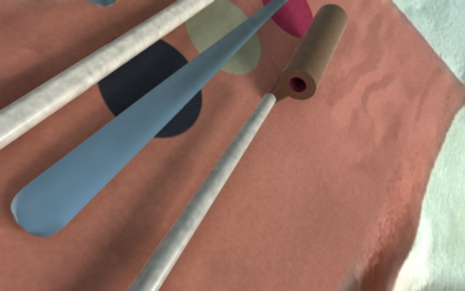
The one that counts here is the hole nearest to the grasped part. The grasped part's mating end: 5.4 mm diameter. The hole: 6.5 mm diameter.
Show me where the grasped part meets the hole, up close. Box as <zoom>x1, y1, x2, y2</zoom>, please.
<zoom>230, 80, 330, 180</zoom>
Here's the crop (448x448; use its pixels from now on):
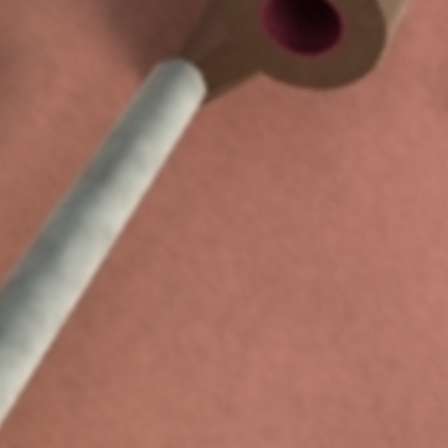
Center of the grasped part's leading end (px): (182, 77)
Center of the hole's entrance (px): (302, 21)
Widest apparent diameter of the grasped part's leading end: 57 px
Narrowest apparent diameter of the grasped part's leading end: 42 px
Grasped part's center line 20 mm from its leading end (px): (77, 235)
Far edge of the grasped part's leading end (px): (173, 95)
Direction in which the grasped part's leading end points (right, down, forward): [0.45, -0.66, 0.60]
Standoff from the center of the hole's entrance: 7.5 mm
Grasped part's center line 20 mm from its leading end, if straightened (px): (89, 242)
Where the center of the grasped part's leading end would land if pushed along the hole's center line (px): (213, 22)
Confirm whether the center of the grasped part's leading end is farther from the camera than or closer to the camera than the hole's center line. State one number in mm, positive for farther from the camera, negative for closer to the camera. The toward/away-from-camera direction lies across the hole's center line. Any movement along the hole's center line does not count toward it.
4.4
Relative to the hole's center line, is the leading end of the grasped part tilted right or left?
Right
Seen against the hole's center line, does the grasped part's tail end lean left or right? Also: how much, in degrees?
3° left
